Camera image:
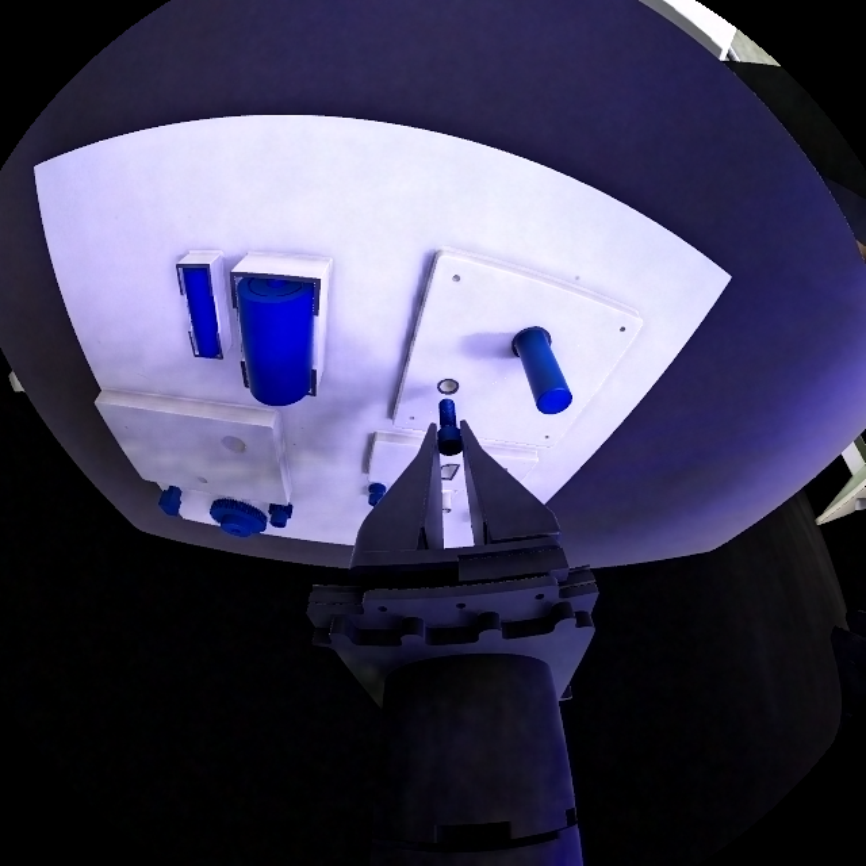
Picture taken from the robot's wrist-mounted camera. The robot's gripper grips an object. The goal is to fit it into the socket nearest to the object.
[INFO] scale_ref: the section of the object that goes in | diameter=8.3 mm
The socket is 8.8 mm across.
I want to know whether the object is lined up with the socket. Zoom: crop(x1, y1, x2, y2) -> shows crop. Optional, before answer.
crop(380, 350, 520, 490)
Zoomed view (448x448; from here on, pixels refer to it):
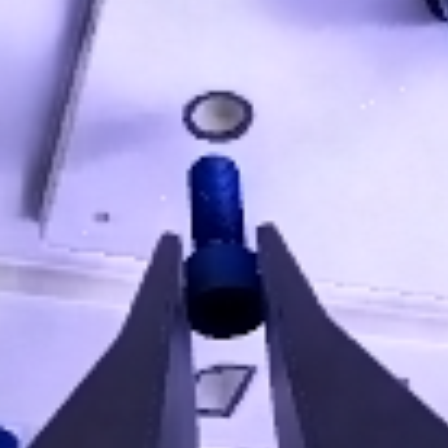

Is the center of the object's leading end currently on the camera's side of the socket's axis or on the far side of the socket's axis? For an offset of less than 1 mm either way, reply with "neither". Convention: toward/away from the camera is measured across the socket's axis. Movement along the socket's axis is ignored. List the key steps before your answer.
Leading end at (213, 172), socket at (218, 117)
Gap along the axis ≈ 12.3 mm
Pushed straight in, it lands at (208, 119)
Its miss has a component of 1.0 px away from the camera
Scale that way ≈ 4.37 px/mm
Offset = 1.0 / 4.37 = 0.2 mm
Answer: neither

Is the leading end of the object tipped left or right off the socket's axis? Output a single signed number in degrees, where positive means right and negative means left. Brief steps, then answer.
Leading end at (213, 172)
20 mm back along its center line: (223, 269)
If it were straight, that would be at (222, 270)
The difference has a component of 1.5 px right
At about 6.81 px/mm, that's 1.5 / 6.81 = 0.2 mm
Its rear end leans asin(0.2 / 20) = 1° that way, so its leading end points left
Answer: -1

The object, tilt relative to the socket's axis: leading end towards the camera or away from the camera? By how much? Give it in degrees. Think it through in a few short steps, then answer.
If it were straight, the object would be seen about 46° from end-on
It's seen about 46° from end-on
Its rear end leans 46 - 46 = 0°
Answer: 0 degrees
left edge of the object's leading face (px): (187, 174)
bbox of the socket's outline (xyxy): [192, 97, 244, 136]
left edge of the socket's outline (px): (191, 119)
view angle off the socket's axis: 43 degrees
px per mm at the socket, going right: 6.0
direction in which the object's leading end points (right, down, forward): [-0.05, -0.77, 0.64]
